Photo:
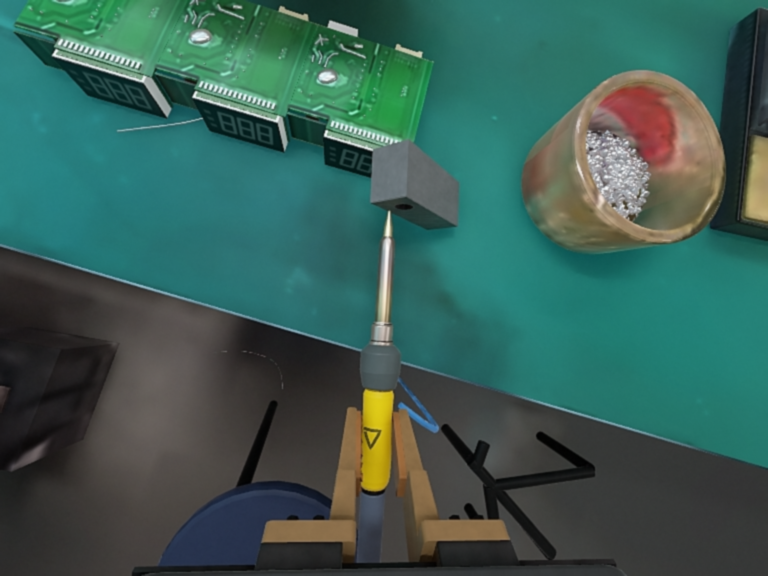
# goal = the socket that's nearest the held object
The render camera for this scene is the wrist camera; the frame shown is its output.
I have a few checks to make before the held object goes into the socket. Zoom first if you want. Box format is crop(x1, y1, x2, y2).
crop(360, 190, 460, 290)
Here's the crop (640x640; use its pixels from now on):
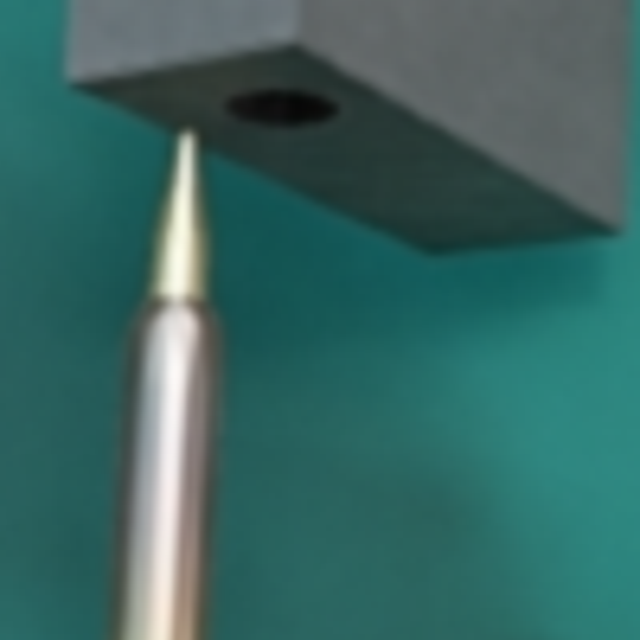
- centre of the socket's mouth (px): (281, 108)
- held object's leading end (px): (188, 130)
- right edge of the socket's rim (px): (339, 111)
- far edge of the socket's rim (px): (279, 126)
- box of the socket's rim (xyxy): [222, 90, 339, 126]
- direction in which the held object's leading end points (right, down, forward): [0.06, -1.00, 0.07]
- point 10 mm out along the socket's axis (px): (275, 234)
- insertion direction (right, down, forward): [0.04, -1.00, 0.07]
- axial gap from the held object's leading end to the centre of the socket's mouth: 1.9 mm
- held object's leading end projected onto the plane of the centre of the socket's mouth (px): (189, 106)
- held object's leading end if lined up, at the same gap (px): (280, 132)
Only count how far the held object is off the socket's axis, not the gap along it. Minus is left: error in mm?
-7.2 mm
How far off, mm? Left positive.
7.2 mm
